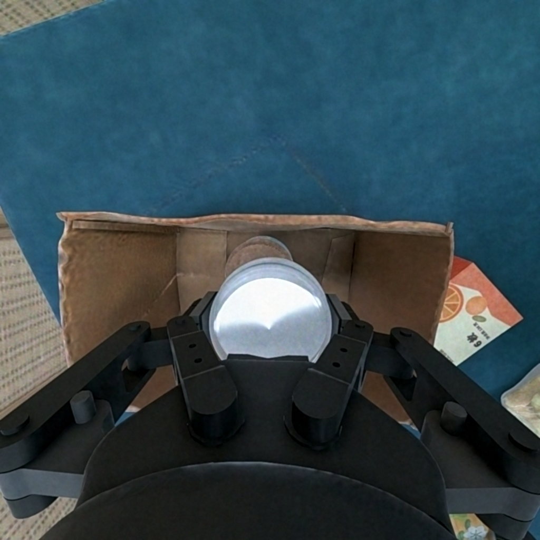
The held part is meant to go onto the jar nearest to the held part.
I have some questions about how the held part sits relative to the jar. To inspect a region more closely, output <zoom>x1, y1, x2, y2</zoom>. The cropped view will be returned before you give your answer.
<zoom>190, 200, 400, 410</zoom>
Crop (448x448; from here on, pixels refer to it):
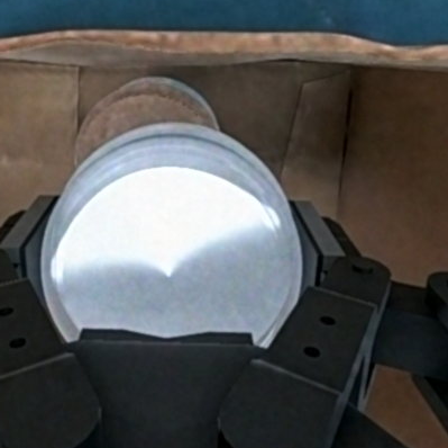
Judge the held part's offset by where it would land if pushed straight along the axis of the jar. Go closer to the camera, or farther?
Closer.
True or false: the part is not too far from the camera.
False
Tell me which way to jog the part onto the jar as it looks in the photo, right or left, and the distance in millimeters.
Left, 14.4 millimeters
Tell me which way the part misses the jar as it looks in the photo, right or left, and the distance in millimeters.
Right, 14.4 millimeters
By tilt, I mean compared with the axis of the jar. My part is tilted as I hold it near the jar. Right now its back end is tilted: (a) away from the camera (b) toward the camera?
b
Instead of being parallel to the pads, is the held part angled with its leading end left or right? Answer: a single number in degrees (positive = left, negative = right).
-0.6
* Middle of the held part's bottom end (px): [173, 234]
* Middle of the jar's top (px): [147, 167]
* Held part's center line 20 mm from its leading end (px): [171, 254]
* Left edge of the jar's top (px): [76, 153]
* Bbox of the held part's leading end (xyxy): [62, 122, 286, 342]
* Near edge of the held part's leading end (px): [196, 124]
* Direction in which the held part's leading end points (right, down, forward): [0.03, -0.09, 0.99]
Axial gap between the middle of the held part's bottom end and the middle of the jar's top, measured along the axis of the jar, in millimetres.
Unclear when looking along the axis: about 53 to 75 mm. A side view would help.
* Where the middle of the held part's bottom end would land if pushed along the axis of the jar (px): [177, 184]
